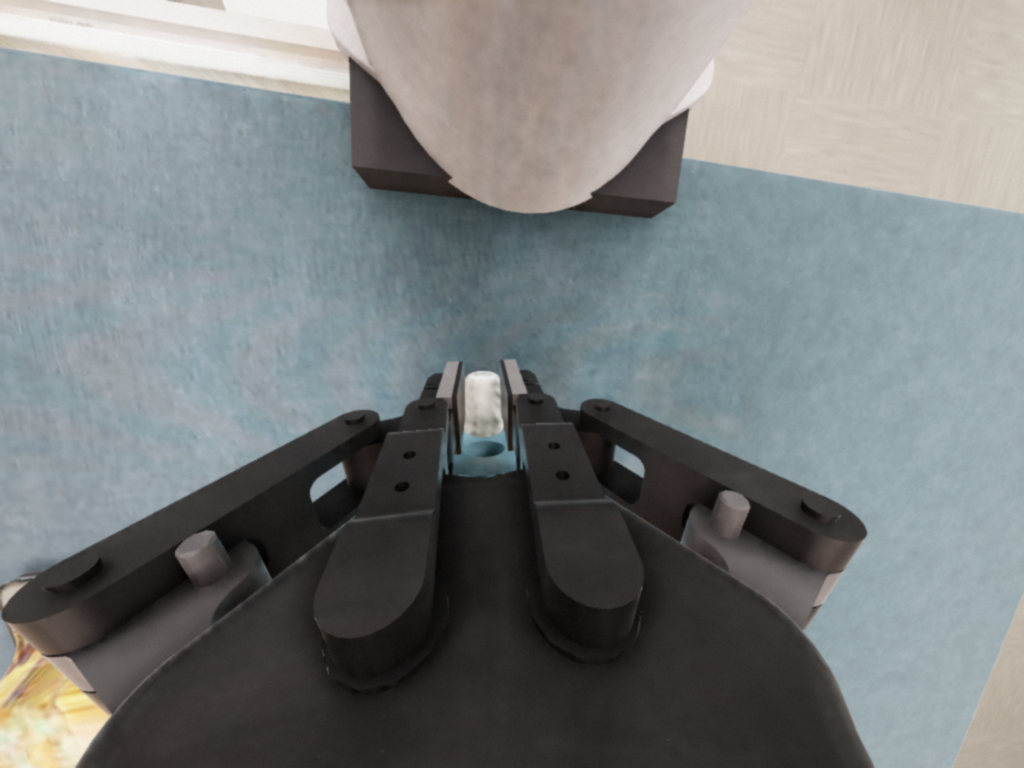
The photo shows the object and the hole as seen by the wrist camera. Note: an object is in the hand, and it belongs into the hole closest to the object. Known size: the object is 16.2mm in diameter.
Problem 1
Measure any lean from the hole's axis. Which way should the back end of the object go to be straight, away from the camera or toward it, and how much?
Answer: Away from the camera, 8.9 degrees.
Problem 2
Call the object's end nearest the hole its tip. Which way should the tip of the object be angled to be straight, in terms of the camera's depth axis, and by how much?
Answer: Toward the camera, 8.9°
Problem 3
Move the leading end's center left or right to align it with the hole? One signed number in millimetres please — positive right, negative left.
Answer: 0
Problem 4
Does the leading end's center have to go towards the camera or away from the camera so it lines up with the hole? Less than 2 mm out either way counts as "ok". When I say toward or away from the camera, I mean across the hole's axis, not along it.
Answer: ok
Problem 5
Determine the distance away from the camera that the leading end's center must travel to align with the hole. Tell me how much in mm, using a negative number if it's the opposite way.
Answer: 0
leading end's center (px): [483, 427]
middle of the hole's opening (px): [484, 448]
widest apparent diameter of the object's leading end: 39 px
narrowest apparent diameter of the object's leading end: 18 px
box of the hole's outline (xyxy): [463, 441, 505, 457]
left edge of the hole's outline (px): [463, 449]
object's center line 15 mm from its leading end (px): [482, 394]
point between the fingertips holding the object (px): [482, 388]
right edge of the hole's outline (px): [505, 447]
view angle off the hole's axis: 67.9 degrees
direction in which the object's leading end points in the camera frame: [-0.01, 0.94, 0.33]
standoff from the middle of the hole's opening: 9 mm
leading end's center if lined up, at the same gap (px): [483, 428]
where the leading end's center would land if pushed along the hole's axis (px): [484, 448]
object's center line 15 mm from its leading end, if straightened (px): [483, 392]
